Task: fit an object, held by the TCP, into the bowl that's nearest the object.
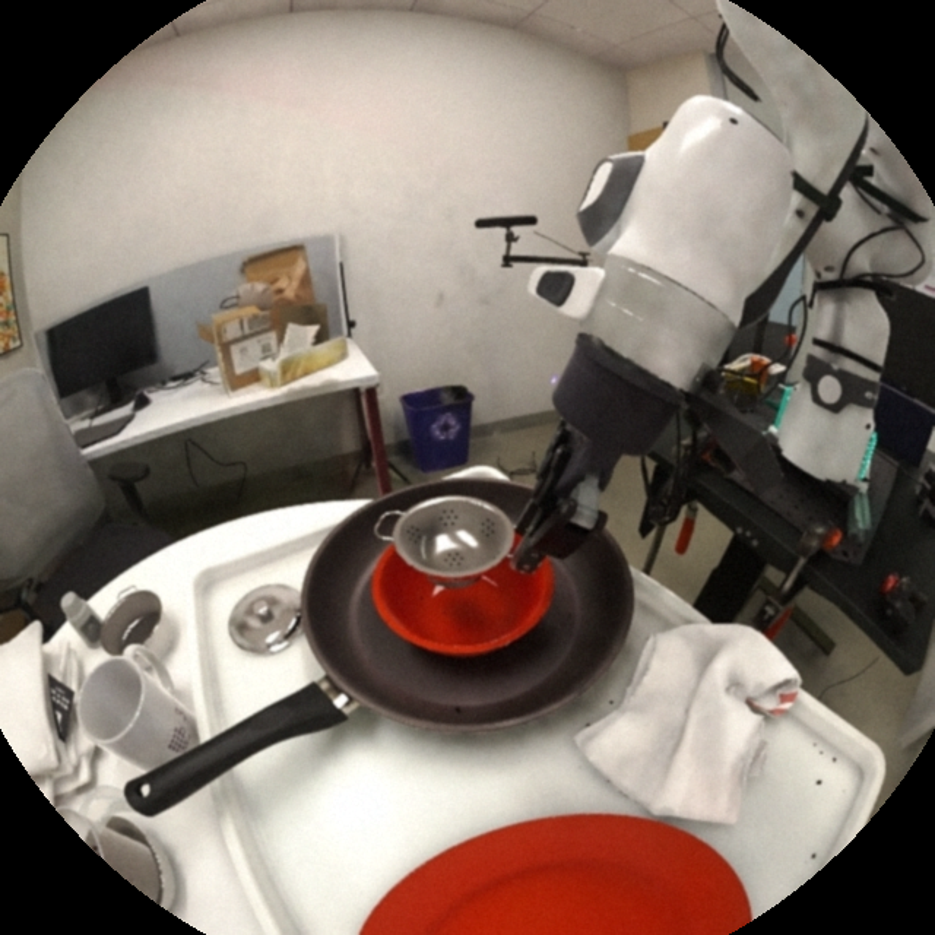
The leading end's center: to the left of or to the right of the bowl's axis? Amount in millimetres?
7.0 mm left
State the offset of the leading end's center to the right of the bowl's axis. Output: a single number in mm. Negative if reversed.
-7.0
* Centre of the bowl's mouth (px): [462, 574]
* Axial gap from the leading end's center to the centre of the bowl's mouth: 3.9 mm
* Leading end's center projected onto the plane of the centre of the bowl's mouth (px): [454, 567]
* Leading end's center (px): [454, 564]
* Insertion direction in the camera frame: [0.03, 0.86, 0.51]
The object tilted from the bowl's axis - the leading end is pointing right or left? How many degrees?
2 degrees left
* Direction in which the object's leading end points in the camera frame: [0.00, 0.85, 0.52]
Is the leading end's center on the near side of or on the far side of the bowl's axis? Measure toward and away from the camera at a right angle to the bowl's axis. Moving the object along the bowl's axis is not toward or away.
Far side
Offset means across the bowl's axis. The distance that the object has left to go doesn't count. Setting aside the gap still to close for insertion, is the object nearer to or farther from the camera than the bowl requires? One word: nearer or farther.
farther
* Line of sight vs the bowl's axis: 43 degrees
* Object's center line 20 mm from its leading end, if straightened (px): [452, 548]
